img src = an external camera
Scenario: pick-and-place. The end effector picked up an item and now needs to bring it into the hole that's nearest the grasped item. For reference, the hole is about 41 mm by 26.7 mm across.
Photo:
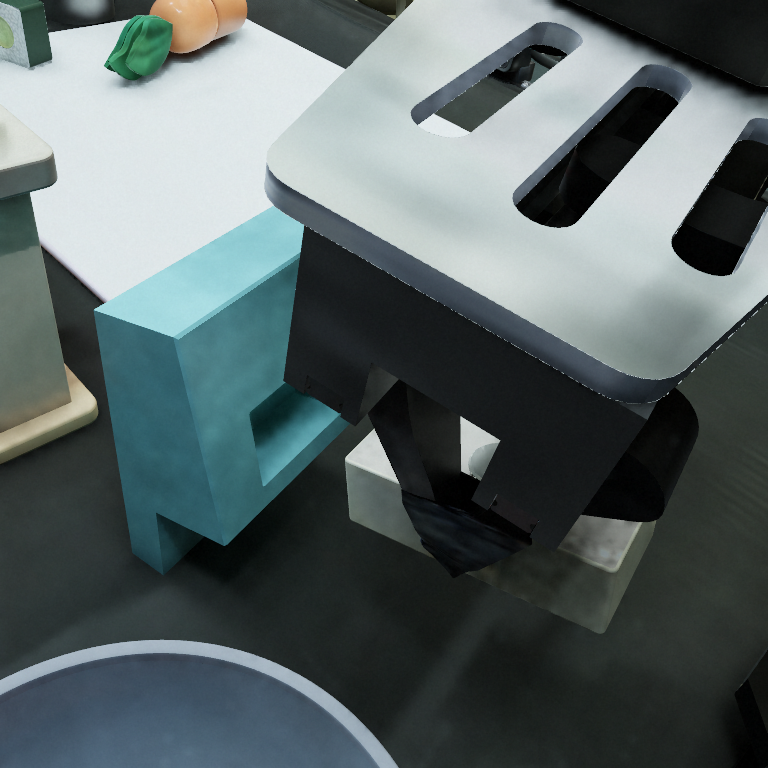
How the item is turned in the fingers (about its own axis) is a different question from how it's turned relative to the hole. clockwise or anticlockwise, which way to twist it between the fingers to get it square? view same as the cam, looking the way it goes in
anticlockwise

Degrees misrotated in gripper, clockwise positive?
+6°

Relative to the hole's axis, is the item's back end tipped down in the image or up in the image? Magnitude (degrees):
1 degree down

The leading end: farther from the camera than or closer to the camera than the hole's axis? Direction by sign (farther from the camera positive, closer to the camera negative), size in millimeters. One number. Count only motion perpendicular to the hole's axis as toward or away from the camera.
-4

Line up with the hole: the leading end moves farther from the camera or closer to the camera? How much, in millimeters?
4 mm farther

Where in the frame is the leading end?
(381, 451)

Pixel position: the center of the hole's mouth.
(301, 411)

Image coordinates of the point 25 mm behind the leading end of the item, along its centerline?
(464, 484)

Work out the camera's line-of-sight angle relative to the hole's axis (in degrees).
58

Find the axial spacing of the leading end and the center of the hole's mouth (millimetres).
30

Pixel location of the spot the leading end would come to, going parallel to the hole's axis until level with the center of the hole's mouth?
(291, 417)

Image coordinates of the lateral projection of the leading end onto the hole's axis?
(390, 443)

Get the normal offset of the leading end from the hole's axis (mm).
5
